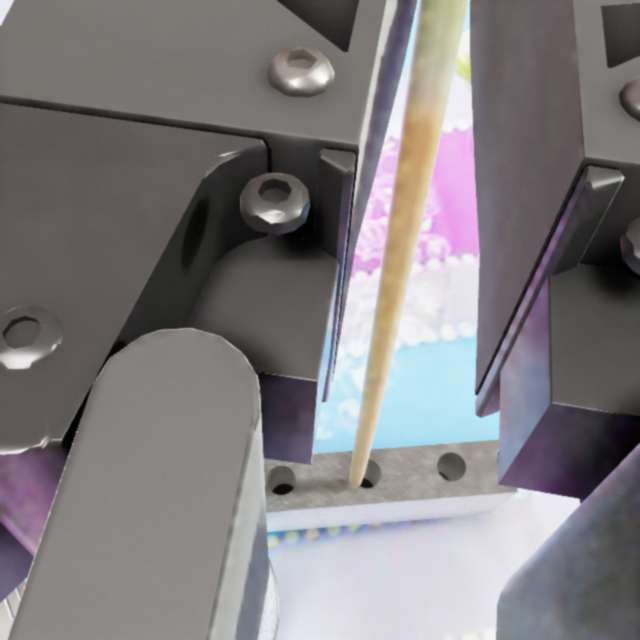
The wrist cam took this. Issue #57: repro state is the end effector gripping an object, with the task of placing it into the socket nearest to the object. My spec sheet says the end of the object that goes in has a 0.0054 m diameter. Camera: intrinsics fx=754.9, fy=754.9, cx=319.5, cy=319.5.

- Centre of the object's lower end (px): [355, 482]
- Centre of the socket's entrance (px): [366, 473]
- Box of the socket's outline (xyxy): [352, 459, 381, 488]
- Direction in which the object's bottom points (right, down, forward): [-0.02, 0.51, 0.86]
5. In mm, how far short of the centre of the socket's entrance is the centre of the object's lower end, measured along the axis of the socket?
Hard to tell when looking along the axis: roughly 0 to 7 mm. A side view would help.
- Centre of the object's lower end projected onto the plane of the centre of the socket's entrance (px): [354, 483]
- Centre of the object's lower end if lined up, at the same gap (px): [367, 472]
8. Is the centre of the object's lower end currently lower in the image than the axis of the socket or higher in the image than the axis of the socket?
Lower
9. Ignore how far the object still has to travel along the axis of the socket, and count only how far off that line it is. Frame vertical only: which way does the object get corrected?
Toward the top
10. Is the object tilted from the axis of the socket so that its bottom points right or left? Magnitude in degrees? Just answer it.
0 degrees
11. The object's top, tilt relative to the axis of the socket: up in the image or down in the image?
Up
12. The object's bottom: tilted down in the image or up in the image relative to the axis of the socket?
Down
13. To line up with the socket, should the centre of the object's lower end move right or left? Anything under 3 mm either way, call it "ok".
Right
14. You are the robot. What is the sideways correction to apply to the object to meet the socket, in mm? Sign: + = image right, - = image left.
+4.4 mm
